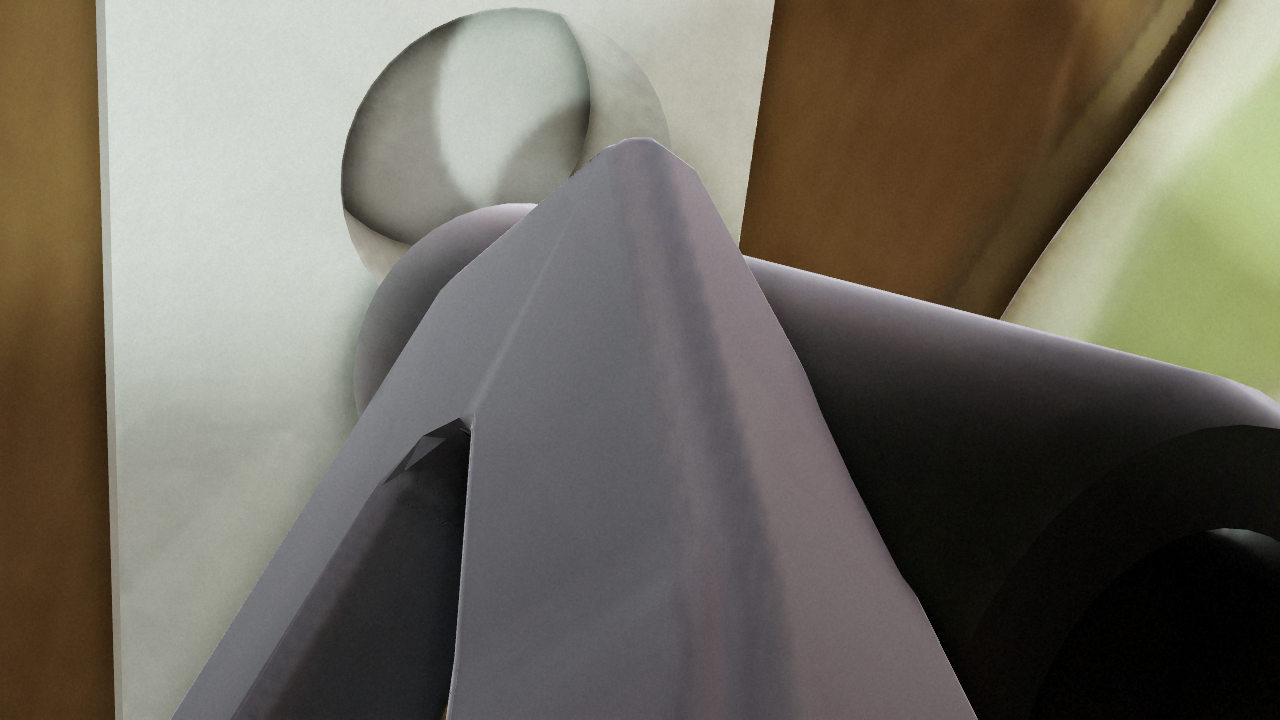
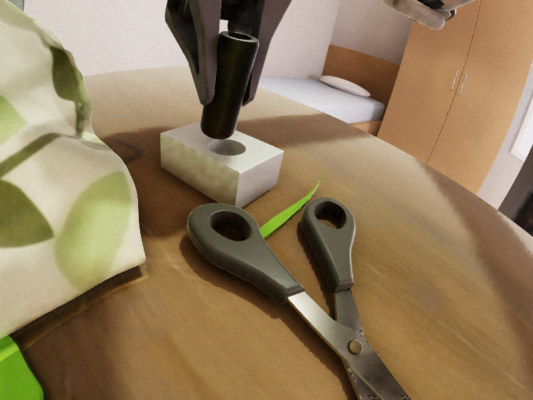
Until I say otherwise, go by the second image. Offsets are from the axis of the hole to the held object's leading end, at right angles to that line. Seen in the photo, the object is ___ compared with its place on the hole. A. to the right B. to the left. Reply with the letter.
B

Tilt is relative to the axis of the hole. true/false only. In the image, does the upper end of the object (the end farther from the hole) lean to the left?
false

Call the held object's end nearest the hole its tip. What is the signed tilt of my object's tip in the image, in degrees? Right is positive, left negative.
-5°

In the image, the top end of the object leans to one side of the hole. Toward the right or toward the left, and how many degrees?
Toward the right, 5°

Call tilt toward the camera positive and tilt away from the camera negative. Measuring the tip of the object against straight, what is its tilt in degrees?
-12°

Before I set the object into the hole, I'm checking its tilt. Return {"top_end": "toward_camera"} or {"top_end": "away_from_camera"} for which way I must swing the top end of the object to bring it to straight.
{"top_end": "away_from_camera"}

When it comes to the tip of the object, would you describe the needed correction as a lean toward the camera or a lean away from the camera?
Toward

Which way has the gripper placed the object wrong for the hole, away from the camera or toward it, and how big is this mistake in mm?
Away from the camera, 7.4 mm.

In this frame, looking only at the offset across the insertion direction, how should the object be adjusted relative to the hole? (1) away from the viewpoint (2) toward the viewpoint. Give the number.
2

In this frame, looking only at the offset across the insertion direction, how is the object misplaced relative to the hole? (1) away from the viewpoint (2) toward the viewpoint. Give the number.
1
